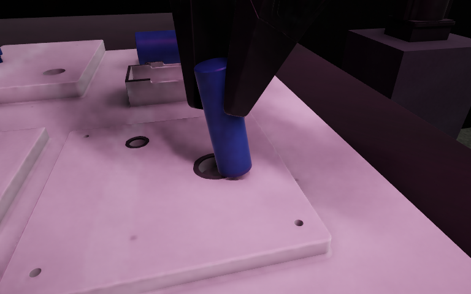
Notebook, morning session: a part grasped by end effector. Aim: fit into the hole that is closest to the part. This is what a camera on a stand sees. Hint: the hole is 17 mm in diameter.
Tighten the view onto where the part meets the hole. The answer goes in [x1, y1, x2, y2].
[150, 30, 330, 210]
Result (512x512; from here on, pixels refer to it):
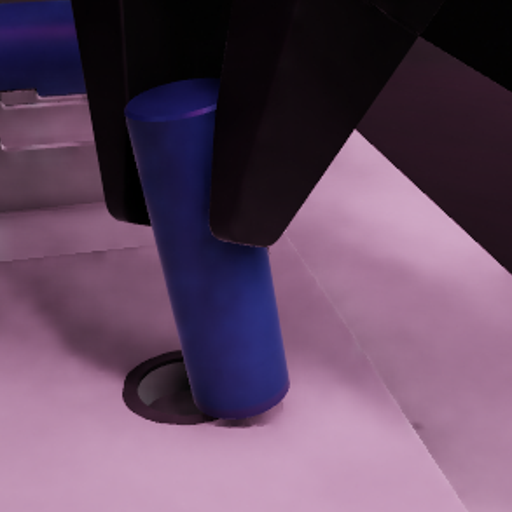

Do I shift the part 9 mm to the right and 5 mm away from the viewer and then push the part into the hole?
Not yet. That move goes the wrong way. Tilt the part's top 9° to the right, pivoting on its lower end. Shift the part 9 mm to the left and 5 mm away from the viewer. Then slide it straight in.

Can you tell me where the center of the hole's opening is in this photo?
(187, 384)

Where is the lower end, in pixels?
(241, 390)

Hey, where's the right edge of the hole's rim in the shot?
(238, 383)

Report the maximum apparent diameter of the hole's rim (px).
102 px

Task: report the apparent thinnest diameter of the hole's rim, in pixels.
57 px

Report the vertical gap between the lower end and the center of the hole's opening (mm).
2 mm

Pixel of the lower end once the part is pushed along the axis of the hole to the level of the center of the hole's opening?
(241, 399)

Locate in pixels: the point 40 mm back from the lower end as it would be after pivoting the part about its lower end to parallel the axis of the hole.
(239, 158)

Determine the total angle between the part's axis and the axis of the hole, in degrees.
9°
